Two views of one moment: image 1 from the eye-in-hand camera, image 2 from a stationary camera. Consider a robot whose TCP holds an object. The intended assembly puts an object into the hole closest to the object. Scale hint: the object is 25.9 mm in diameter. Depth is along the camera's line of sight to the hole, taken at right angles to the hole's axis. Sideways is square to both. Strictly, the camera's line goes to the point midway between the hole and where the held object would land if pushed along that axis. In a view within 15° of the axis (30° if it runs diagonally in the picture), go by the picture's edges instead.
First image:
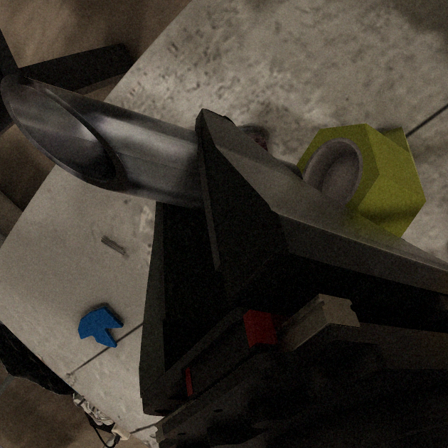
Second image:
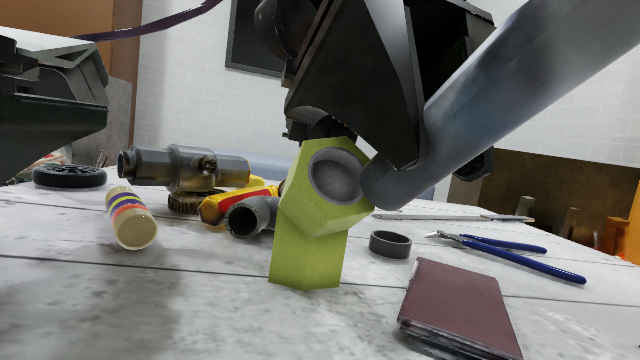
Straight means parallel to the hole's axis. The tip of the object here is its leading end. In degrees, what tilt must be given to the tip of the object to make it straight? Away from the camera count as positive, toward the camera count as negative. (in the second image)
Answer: +6.2°
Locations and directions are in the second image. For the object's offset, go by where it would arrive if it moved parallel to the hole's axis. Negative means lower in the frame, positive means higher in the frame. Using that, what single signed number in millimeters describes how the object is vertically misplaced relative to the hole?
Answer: -19 mm
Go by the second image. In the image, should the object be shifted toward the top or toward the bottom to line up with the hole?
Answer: Toward the top
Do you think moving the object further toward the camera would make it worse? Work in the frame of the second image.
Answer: No
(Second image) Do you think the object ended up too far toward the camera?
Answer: No
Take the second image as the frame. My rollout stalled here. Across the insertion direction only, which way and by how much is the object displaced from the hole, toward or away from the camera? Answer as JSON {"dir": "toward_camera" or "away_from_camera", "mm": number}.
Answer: {"dir": "away_from_camera", "mm": 9}
